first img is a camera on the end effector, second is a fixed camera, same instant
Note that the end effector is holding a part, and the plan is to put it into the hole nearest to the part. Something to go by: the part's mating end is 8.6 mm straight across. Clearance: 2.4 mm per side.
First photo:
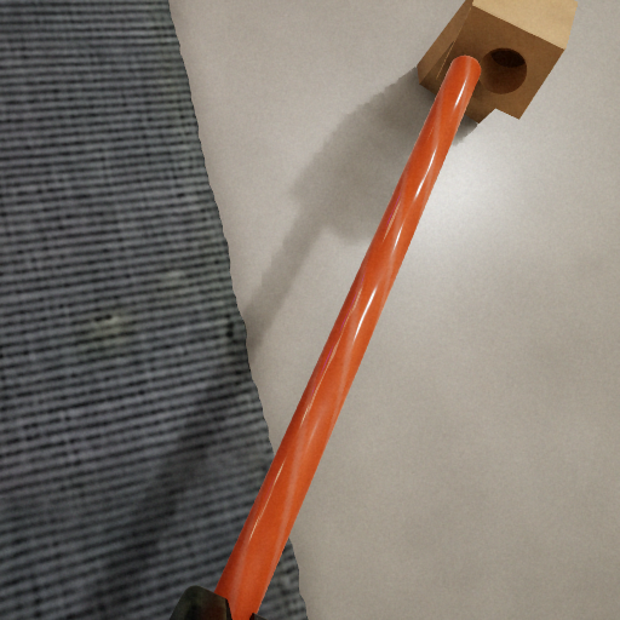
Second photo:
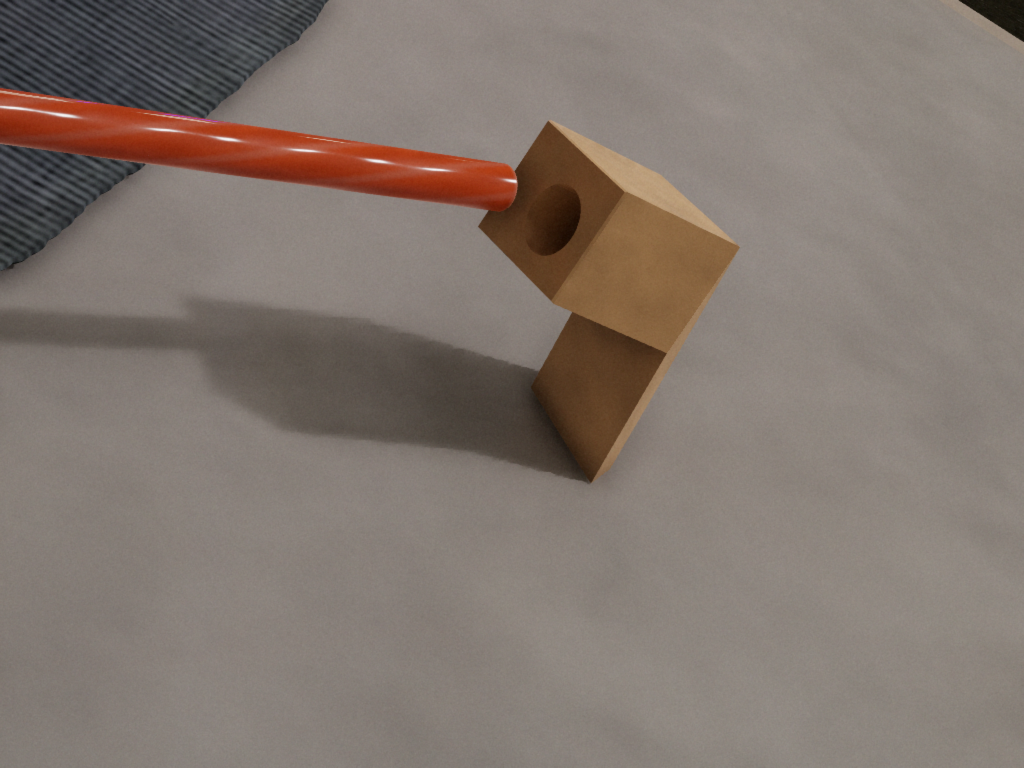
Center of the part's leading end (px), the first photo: (466, 67)
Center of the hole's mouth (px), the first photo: (502, 71)
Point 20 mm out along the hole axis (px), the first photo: (488, 107)
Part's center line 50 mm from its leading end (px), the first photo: (407, 203)
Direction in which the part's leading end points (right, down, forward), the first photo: [0.39, -0.82, 0.41]
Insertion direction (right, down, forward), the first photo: [0.37, -0.70, 0.61]
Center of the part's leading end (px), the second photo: (503, 187)
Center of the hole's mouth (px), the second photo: (552, 219)
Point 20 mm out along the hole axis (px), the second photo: (474, 183)
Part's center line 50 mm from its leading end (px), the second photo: (270, 154)
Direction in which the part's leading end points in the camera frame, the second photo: [0.78, 0.07, 0.63]
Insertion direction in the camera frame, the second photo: [0.68, 0.27, 0.68]
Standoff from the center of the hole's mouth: 5.4 mm
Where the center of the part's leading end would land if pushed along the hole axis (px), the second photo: (523, 197)
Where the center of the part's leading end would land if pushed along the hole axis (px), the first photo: (470, 59)
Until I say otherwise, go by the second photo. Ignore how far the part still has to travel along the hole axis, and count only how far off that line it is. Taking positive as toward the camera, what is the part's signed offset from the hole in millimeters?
-9.5 mm
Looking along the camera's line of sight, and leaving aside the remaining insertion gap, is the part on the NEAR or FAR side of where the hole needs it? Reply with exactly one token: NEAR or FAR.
FAR
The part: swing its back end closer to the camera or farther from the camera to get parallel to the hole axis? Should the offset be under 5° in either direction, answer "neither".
neither
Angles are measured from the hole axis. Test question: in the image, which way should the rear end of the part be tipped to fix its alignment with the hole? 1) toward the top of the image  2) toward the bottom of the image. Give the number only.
1
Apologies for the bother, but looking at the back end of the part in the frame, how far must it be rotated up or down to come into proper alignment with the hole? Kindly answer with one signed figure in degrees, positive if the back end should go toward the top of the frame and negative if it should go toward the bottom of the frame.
+13°
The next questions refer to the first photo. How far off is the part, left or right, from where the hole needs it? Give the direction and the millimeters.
9.6 mm left
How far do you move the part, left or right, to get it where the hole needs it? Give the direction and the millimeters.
9.6 mm right
